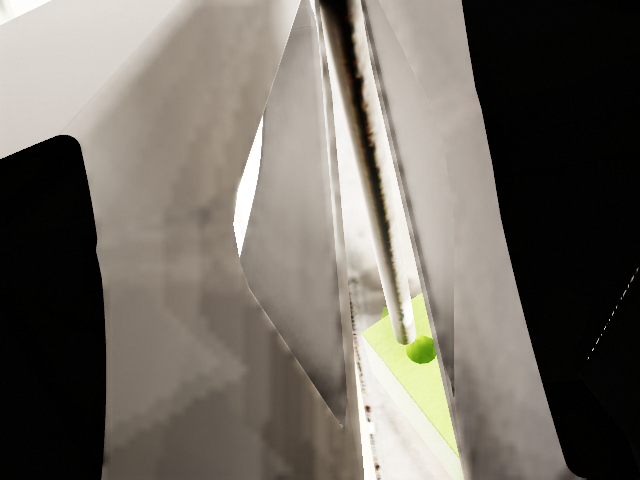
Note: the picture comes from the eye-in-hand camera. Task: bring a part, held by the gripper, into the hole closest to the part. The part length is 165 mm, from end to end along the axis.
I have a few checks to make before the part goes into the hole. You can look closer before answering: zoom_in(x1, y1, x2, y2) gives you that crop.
zoom_in(360, 270, 470, 380)
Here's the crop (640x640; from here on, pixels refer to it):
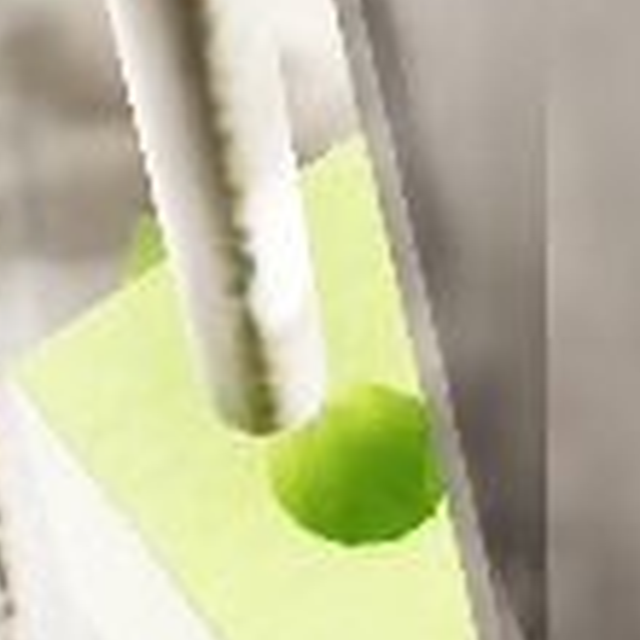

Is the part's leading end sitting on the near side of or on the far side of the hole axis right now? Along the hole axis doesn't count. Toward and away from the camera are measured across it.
Far side

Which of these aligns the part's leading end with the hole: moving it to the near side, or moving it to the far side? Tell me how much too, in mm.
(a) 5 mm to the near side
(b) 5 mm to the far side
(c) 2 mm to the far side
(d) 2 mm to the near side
d

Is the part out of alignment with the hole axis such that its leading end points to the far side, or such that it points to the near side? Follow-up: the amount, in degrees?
Far side, 6°

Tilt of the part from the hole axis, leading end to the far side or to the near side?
Far side
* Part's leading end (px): [265, 378]
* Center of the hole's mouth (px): [360, 463]
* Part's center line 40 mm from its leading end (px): [198, 42]
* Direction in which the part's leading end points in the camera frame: [0.20, 0.52, 0.83]
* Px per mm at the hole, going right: 17.9
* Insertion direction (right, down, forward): [0.19, 0.60, 0.78]
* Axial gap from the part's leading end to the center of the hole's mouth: 8 mm
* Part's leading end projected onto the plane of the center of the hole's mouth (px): [276, 448]
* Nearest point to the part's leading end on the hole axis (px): [351, 393]
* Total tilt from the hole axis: 6°
